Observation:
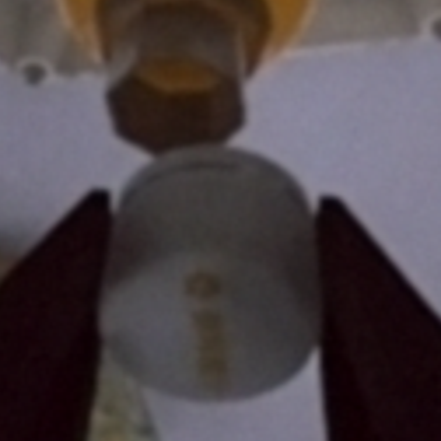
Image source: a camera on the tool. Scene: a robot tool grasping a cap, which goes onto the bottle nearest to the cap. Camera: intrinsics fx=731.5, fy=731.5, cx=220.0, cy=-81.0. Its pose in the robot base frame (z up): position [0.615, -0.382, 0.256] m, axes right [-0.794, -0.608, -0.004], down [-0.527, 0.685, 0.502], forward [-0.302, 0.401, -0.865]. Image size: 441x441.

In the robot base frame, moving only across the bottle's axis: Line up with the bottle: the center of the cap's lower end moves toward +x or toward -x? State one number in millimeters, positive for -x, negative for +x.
-8

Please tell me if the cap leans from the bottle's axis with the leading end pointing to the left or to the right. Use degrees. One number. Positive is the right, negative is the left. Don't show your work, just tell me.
1

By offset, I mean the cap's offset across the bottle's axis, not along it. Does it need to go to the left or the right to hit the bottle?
left

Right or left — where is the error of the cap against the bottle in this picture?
Right

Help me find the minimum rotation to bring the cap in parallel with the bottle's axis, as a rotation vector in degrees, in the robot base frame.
[-4, -4, 0]

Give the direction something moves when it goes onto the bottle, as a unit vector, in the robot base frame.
[0.00, 0.00, -1.00]

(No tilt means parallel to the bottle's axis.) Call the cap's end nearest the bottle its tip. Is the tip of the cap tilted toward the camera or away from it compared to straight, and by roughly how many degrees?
Away from the camera, 5°

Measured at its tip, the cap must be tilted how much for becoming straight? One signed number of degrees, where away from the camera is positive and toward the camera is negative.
-5°

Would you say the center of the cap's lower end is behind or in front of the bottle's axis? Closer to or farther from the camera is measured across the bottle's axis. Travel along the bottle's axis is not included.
Behind

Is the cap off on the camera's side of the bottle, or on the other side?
the other side
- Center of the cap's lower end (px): [213, 221]
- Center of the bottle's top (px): [176, 110]
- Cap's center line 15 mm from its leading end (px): [210, 308]
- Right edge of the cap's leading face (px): [313, 226]
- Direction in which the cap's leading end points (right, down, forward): [0.02, -0.42, 0.91]

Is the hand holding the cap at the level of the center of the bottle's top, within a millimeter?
No
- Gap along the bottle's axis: 20 mm
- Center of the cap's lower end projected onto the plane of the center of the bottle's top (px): [215, 127]
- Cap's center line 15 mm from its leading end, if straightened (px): [212, 314]
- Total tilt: 6°
